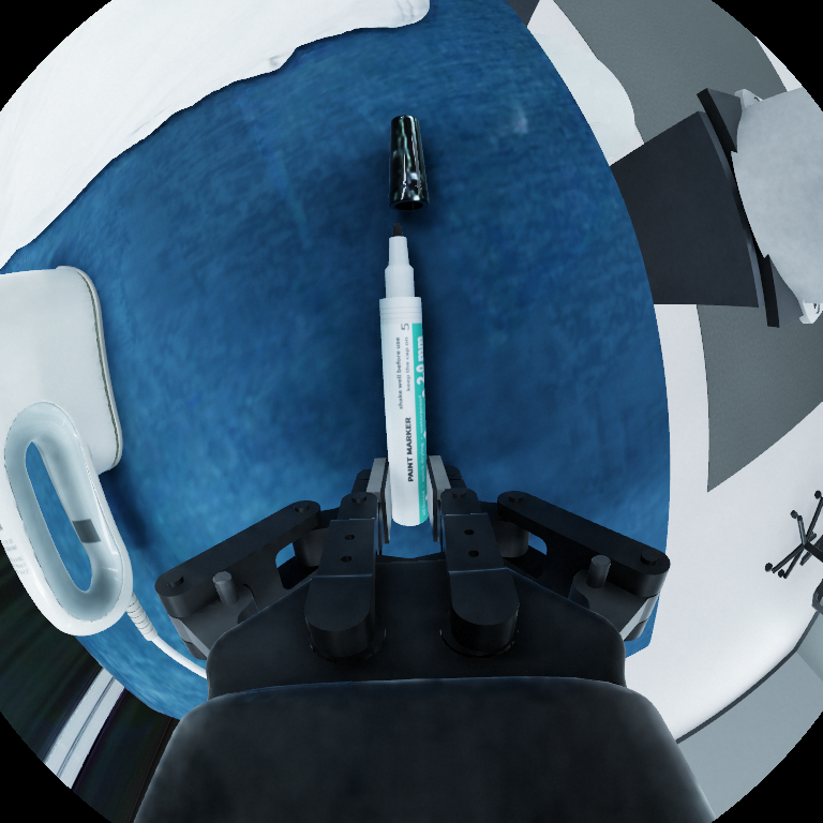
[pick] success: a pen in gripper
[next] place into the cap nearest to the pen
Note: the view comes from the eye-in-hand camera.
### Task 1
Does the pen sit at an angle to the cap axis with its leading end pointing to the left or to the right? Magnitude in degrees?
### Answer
0°
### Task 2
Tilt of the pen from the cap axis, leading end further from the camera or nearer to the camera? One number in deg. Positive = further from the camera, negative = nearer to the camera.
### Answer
+1
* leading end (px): (397, 223)
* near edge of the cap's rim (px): (409, 201)
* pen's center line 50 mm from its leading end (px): (402, 344)
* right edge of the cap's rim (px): (423, 205)
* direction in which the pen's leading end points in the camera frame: [-0.04, -0.97, -0.23]
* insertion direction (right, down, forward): [-0.05, -0.97, -0.25]
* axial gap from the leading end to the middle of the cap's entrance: 8 mm
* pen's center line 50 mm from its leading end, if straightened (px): (403, 344)
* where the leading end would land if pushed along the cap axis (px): (396, 205)
